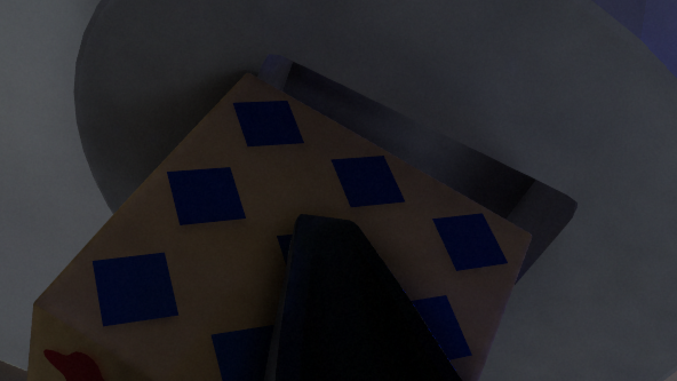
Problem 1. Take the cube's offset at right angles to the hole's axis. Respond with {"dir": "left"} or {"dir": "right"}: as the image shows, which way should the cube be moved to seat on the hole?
{"dir": "right"}
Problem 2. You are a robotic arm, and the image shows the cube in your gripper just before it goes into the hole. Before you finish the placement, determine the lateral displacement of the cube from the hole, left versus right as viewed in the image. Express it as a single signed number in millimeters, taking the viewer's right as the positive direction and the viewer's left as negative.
-3.3 mm
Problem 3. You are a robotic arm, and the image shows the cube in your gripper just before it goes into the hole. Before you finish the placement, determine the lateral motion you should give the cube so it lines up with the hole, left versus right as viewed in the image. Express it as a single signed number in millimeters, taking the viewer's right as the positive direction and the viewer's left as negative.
+3.3 mm
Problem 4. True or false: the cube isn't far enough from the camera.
False
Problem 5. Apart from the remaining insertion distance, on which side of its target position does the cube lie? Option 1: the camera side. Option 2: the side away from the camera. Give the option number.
2
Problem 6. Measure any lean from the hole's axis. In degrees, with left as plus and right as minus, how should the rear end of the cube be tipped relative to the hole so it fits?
-6°
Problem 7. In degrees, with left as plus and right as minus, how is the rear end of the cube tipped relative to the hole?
+6°
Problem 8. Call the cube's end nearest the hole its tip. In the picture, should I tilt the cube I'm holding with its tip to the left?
Yes
